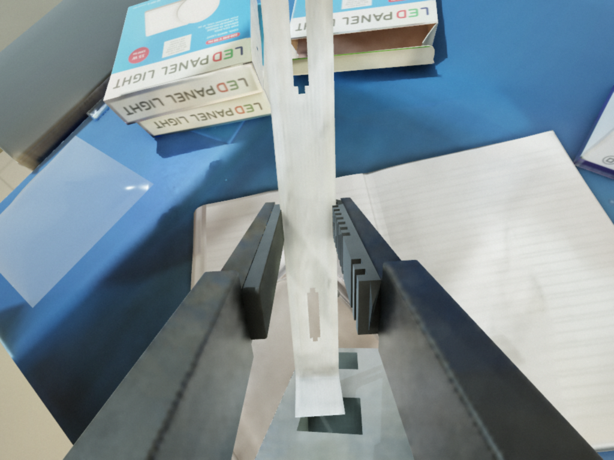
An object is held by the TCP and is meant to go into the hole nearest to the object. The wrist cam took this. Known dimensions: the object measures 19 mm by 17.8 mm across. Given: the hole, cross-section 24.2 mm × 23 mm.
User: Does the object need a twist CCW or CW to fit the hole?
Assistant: It needs a 9° twist CW.
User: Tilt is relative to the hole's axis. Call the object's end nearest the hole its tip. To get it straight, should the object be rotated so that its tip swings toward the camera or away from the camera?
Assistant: Toward the camera
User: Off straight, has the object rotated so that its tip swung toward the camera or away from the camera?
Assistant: Away from the camera
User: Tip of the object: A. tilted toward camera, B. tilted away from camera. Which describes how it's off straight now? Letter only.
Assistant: B
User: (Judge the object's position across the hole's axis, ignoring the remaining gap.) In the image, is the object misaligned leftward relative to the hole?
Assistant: Yes
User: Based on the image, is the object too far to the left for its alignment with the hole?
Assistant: Yes
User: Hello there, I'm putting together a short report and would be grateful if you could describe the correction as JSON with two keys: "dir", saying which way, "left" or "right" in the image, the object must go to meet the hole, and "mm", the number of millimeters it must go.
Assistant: {"dir": "right", "mm": 5}
